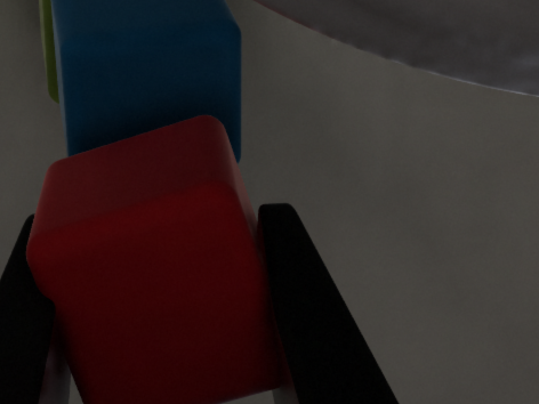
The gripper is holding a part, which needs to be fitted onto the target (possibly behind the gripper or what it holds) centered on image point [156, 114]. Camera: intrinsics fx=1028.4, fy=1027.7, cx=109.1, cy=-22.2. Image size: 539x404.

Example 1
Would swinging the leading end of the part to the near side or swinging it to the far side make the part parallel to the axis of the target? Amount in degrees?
near side, 14.1 degrees
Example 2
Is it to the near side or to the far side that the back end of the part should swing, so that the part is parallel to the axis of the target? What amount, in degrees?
far side, 14.1 degrees
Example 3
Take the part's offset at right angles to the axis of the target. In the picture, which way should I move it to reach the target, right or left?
right
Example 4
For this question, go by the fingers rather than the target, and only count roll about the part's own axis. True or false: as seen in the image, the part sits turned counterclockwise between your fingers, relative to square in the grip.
True
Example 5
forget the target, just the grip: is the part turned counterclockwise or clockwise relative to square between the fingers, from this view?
counterclockwise
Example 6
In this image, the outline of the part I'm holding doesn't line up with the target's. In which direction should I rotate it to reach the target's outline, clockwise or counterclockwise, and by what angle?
Clockwise, 16.3°.
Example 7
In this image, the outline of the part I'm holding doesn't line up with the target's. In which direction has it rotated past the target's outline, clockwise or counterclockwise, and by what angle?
Counterclockwise, 16.3°.
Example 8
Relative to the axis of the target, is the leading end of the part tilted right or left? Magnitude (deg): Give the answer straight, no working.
right, 5.8 degrees
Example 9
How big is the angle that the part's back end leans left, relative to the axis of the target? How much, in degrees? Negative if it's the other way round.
5.8
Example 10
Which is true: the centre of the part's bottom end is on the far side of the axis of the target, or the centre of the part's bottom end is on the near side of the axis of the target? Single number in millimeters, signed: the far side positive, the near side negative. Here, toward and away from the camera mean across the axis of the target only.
7.3
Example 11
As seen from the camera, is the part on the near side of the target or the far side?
far
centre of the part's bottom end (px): (160, 218)
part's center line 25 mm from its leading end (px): (161, 316)
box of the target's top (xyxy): [64, 31, 242, 192]
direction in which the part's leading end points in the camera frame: [0.04, -0.21, 0.98]
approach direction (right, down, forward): [-0.12, -0.41, 0.90]
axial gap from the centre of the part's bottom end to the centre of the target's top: 14.0 mm
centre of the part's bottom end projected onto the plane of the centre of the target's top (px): (144, 160)
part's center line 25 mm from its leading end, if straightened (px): (195, 354)
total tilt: 15.2 degrees
